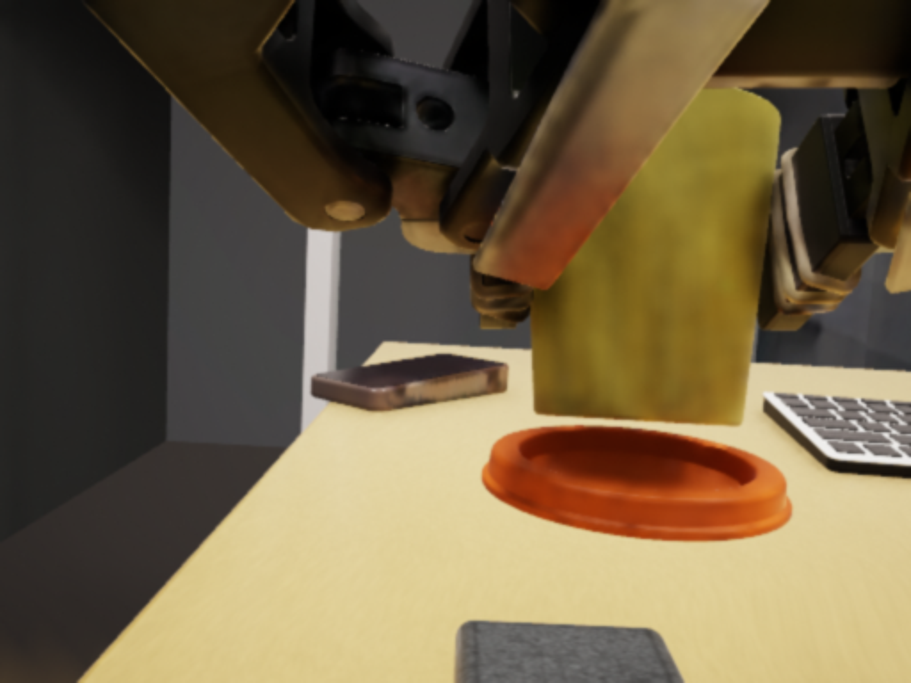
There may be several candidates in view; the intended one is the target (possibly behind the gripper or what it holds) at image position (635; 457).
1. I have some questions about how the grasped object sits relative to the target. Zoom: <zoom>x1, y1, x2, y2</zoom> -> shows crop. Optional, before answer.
<zoom>380, 40, 890, 550</zoom>
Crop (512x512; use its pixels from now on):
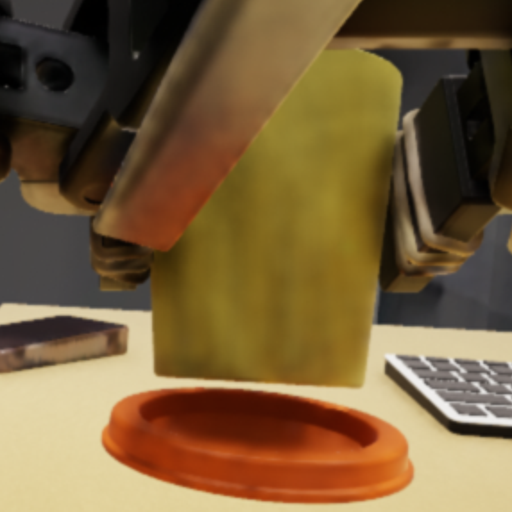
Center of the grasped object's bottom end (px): (256, 382)
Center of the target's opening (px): (256, 419)
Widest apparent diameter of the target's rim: 236 px
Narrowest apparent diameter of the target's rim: 54 px
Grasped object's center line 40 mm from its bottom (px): (266, 160)
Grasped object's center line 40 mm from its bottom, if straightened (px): (274, 154)
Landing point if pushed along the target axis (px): (254, 411)
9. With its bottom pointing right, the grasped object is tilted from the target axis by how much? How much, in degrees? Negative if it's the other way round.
2
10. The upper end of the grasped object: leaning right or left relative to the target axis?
Left
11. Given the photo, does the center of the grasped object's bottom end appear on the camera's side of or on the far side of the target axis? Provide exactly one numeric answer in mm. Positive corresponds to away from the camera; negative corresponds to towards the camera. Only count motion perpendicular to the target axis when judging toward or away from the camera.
5.8
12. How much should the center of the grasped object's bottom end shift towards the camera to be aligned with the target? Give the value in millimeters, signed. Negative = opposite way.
5.8
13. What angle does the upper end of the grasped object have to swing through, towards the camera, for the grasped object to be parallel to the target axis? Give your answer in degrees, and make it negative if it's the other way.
11
